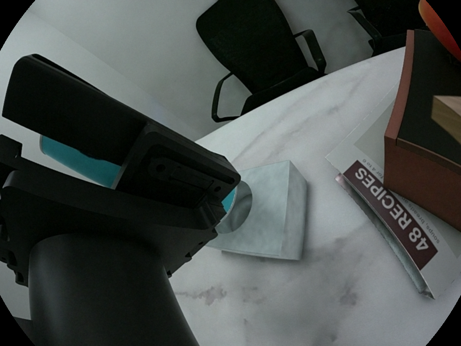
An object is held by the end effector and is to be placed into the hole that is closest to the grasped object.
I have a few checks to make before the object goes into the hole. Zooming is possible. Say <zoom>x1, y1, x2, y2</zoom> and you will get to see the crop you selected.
<zoom>180, 170, 280, 270</zoom>
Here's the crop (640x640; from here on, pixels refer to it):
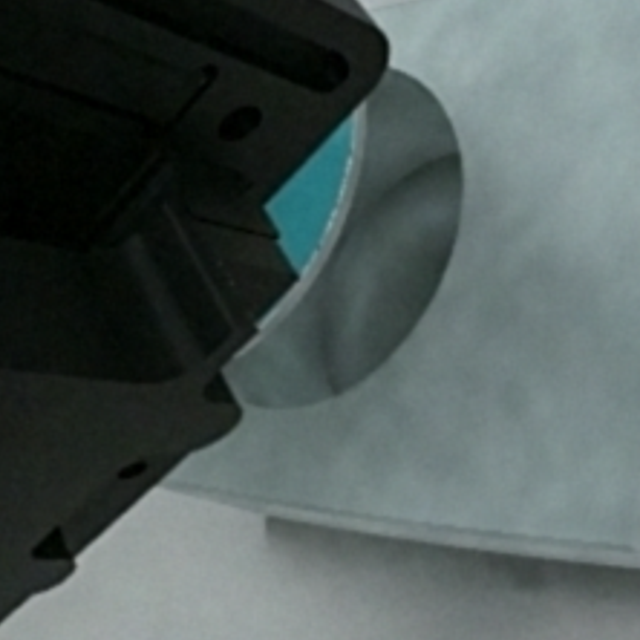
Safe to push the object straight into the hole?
No. Tilt the object's back end 2° up in the image, pivoting on its leading end. Move the object 0.7 mm closer to the camera. Then push it straight in.
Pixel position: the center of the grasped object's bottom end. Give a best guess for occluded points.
[221, 183]
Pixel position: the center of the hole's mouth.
[310, 230]
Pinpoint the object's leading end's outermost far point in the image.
[134, 136]
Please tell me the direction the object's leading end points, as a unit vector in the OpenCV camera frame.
[0.69, 0.43, 0.58]
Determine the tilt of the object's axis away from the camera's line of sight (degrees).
55°
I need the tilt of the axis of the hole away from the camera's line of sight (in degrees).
48°
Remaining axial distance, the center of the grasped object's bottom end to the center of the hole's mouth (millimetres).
21.4 mm
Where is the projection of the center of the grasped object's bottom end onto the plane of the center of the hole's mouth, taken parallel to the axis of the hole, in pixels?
[308, 228]
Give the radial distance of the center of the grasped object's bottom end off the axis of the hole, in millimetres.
0.7 mm
